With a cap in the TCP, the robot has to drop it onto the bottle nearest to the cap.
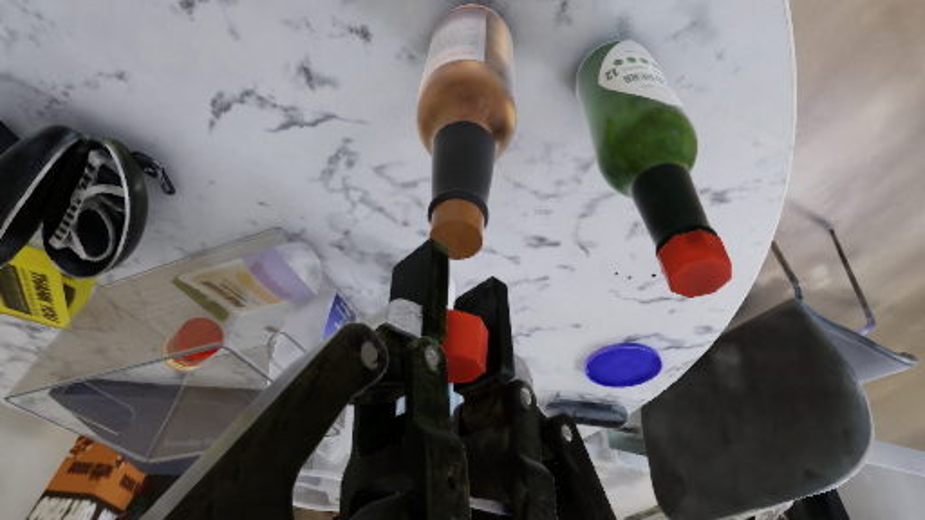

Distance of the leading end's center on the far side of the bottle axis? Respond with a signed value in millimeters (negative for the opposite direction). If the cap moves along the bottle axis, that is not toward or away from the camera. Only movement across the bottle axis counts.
4.3
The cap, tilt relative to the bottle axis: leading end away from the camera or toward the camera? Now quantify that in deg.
8° toward
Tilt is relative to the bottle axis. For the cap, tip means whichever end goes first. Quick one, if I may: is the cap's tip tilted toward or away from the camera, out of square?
Toward
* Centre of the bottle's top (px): [455, 240]
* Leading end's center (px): [449, 328]
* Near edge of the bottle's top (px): [457, 219]
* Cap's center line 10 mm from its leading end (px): [448, 357]
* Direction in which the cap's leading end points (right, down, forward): [0.04, -0.80, 0.60]
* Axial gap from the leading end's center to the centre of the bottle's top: 36.7 mm
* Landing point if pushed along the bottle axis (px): [456, 249]
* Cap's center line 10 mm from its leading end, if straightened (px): [447, 355]
